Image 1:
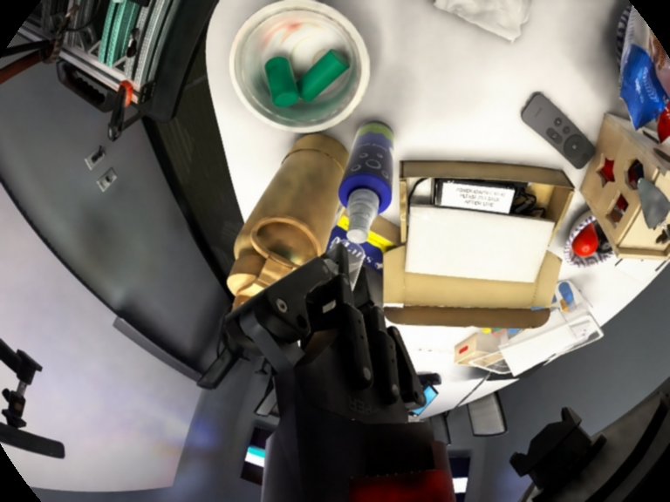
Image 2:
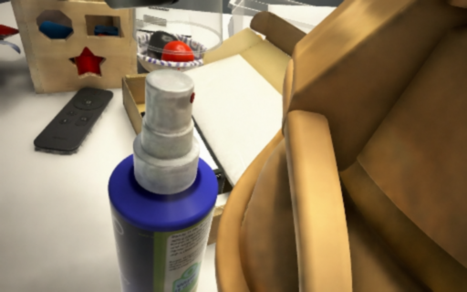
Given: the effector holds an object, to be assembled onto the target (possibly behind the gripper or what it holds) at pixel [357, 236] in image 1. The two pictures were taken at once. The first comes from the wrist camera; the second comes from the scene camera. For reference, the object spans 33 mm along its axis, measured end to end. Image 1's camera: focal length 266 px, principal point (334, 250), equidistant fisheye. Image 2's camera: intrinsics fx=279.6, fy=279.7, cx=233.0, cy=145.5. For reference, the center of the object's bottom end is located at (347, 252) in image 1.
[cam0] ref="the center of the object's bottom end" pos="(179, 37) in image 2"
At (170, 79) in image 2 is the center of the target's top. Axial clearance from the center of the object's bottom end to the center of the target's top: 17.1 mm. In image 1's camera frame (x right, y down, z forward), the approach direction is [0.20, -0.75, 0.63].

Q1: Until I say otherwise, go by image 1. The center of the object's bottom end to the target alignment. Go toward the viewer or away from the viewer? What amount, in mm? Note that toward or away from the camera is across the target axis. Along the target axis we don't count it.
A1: Toward, 1.5 mm
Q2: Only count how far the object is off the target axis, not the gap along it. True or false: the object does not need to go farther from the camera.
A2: True
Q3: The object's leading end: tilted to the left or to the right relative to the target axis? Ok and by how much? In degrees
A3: Right, 0.9 degrees
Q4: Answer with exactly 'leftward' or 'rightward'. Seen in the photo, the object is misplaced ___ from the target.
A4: leftward
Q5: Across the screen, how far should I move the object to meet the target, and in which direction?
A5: 5.1 mm to the right
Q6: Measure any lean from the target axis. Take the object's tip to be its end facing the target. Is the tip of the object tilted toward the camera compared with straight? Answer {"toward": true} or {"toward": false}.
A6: {"toward": false}
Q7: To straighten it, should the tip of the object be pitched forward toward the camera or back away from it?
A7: The tip should be pitched forward toward the camera.
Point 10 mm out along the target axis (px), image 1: (355, 245)
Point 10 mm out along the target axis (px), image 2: (171, 52)
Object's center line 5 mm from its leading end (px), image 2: (178, 20)
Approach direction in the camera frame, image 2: [-0.19, 0.77, 0.61]
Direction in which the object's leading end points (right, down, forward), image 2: [-0.12, 0.76, 0.64]
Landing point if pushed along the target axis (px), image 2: (175, 86)
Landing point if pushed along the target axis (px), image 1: (350, 236)
